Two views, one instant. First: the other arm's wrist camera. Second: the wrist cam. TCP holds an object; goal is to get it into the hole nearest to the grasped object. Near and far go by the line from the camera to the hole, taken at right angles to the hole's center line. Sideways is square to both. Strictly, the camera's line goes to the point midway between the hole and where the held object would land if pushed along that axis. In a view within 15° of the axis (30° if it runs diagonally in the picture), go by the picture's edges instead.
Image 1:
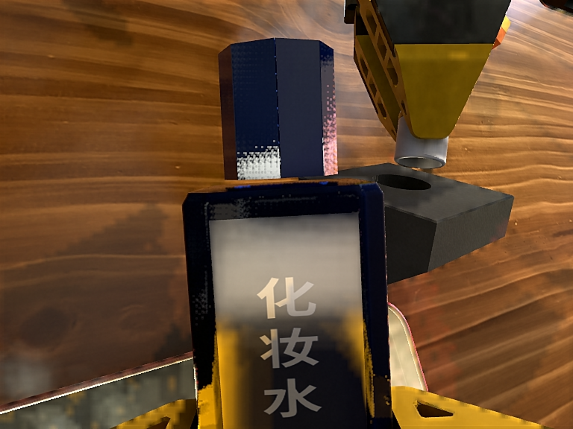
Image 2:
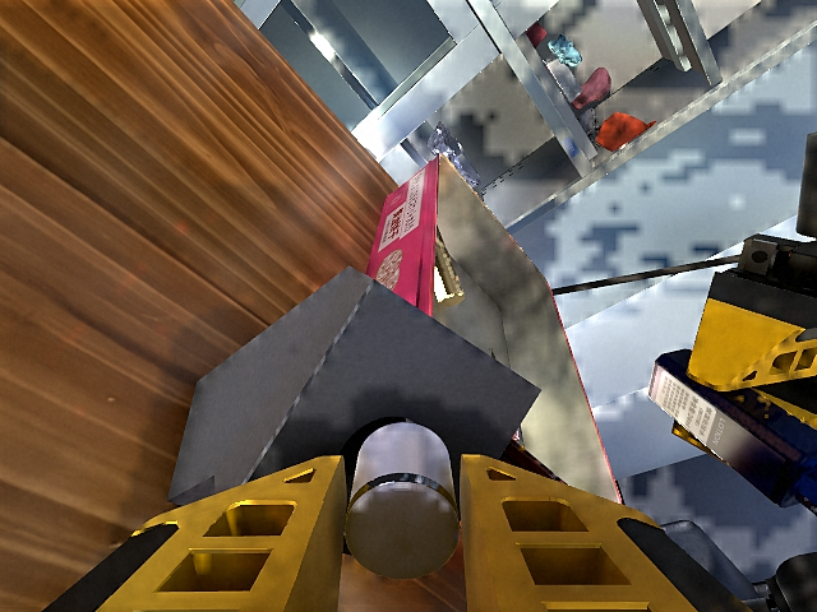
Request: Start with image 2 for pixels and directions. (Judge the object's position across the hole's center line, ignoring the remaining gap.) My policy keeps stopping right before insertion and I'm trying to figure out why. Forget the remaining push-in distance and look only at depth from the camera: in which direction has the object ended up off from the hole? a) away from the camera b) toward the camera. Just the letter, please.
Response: b

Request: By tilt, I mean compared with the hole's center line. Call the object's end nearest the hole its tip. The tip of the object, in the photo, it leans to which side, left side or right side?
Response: right

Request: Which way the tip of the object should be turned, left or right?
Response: It should be turned to the left.

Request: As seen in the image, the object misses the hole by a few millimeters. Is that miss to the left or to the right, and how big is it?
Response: To the right, 4.1 mm

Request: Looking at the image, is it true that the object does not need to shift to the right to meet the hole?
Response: Yes
